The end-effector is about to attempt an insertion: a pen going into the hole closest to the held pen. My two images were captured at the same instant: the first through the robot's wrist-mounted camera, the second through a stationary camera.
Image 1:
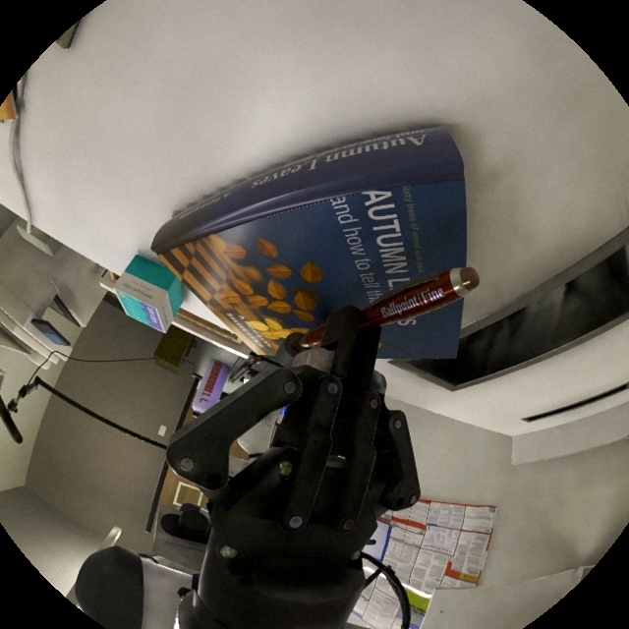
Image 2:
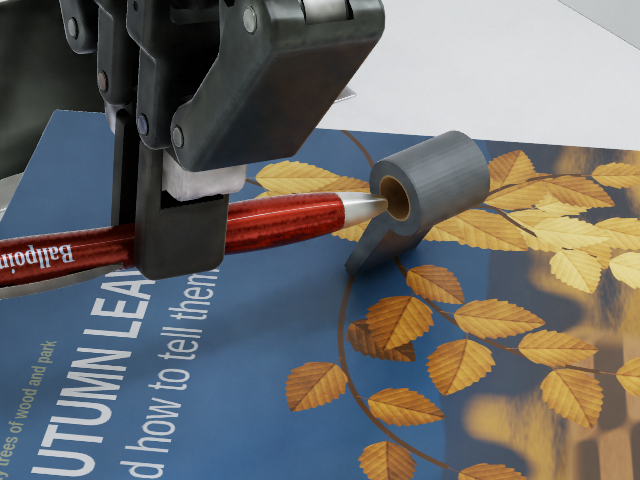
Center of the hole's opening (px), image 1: (298, 345)
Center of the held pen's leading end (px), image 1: (302, 343)
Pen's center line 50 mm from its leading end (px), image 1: (340, 329)
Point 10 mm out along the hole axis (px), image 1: (303, 340)
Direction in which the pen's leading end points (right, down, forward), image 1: [-0.48, 0.26, 0.84]
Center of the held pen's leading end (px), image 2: (384, 203)
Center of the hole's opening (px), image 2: (394, 198)
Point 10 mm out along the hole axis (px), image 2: (365, 211)
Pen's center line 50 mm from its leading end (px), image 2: (216, 231)
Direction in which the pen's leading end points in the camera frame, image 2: [0.87, -0.16, 0.47]
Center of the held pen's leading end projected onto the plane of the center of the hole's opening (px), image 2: (391, 200)
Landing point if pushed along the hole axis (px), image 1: (301, 344)
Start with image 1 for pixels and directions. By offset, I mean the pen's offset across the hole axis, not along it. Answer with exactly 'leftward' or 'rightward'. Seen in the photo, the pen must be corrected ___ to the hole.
leftward
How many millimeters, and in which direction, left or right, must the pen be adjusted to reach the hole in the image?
2 mm, left
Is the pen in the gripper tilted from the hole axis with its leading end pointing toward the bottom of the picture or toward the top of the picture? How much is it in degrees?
Up, 10 deg
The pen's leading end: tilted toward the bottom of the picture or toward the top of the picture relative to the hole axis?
Up
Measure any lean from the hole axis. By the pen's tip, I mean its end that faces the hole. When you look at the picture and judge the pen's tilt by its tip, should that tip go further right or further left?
The tip should go further right.
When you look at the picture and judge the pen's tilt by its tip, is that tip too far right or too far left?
The tip is too far left.
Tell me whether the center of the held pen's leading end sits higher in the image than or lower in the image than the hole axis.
Higher
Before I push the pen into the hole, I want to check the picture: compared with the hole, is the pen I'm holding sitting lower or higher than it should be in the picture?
higher
